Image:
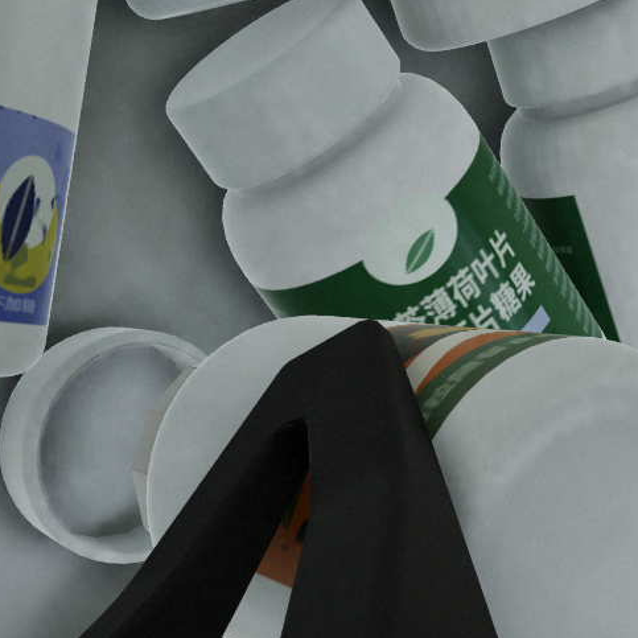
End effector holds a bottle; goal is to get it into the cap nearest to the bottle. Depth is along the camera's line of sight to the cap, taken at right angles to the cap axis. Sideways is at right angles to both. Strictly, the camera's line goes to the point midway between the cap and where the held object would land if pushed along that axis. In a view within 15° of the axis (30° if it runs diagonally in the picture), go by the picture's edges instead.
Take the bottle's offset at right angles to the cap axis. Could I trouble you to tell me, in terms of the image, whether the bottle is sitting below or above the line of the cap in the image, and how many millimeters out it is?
Above, 2.6 mm

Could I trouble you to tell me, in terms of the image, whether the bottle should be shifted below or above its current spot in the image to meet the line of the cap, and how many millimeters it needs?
Below, 2.6 mm

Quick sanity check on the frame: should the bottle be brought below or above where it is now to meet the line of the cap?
Below

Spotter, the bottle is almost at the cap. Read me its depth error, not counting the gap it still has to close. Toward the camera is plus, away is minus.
-2.7 mm
